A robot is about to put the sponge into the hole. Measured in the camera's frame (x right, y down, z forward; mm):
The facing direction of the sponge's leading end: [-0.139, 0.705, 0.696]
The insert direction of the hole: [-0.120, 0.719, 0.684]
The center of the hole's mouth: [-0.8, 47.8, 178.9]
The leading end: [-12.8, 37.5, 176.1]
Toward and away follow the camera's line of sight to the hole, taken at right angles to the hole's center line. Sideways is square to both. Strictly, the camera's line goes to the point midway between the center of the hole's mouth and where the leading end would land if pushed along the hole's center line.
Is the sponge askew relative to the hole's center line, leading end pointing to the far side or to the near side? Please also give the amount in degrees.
Far side, 1°

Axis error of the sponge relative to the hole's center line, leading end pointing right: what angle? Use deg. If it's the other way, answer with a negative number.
-1

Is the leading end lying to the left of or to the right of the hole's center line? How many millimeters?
Left, 13.6 mm

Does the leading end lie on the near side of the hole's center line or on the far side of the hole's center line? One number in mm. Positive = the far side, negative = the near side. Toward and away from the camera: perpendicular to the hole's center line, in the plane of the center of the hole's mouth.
+3.6
